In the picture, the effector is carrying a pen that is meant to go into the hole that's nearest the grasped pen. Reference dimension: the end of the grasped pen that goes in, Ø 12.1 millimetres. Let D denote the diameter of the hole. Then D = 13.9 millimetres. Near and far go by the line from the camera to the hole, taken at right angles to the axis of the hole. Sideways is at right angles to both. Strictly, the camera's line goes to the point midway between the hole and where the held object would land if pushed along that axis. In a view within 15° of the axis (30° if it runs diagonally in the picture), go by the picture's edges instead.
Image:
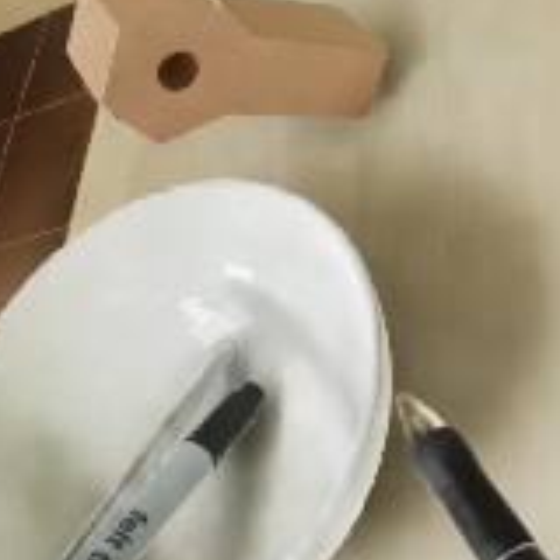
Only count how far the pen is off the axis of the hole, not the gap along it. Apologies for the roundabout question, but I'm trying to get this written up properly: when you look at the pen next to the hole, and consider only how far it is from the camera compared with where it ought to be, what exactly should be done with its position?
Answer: Move it closer to the camera

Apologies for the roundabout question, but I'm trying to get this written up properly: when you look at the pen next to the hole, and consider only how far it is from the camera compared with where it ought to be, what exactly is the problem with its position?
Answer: It's too far from the camera

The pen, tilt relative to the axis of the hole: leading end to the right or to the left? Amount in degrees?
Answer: Right, 4 degrees

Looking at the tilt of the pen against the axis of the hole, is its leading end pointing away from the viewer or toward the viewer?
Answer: Toward

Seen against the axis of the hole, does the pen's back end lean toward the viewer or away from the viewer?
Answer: Away

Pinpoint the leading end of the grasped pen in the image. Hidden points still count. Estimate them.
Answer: [401, 395]

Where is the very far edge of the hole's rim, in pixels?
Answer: [189, 85]

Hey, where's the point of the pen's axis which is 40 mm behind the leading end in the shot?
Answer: [497, 537]

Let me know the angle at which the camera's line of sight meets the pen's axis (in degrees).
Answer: 58 degrees

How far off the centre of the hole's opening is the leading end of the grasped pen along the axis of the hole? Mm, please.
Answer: 146.7 mm

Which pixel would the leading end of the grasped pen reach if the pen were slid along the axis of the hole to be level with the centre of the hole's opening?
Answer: [164, 89]
